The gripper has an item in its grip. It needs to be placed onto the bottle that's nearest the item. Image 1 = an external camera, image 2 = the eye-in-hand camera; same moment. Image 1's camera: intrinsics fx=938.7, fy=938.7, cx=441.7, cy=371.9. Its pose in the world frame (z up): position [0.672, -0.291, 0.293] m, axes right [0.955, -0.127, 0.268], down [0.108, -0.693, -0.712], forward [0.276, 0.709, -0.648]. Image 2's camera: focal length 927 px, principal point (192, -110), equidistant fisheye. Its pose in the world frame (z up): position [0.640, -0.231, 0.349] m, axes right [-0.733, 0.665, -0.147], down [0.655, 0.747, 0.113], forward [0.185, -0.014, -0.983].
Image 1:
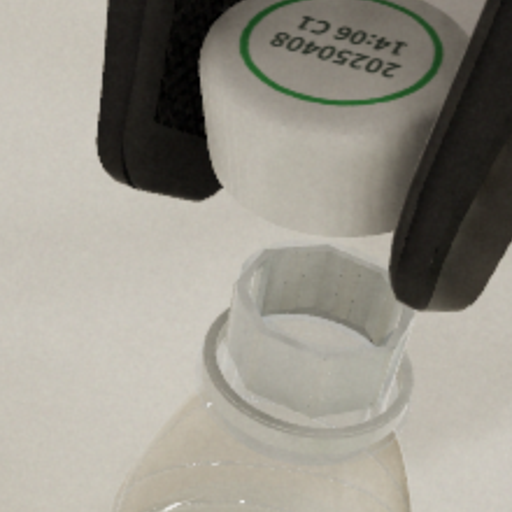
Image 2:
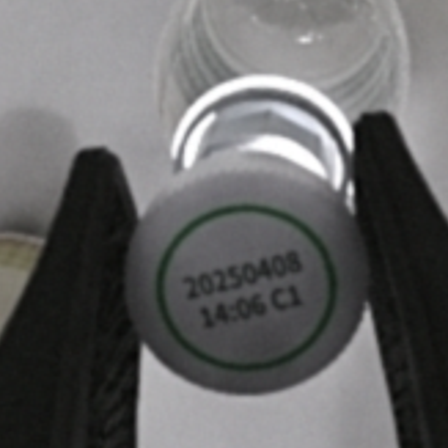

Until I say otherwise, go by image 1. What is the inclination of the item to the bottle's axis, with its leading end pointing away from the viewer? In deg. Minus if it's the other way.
9

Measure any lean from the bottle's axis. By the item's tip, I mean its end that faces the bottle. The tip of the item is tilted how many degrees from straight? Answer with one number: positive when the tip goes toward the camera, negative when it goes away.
-9°

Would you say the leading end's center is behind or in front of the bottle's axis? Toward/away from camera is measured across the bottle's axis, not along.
In front

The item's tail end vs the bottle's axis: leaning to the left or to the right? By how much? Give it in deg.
Left, 10°
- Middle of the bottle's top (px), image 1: (327, 294)
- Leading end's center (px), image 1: (342, 151)
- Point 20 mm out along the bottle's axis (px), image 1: (357, 172)
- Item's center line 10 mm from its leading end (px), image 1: (342, 79)
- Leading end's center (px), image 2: (248, 258)
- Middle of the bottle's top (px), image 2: (256, 205)
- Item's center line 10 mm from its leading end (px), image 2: (246, 280)
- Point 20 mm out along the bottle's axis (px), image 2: (244, 265)
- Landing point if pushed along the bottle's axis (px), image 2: (261, 187)
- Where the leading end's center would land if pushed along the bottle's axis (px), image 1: (307, 300)
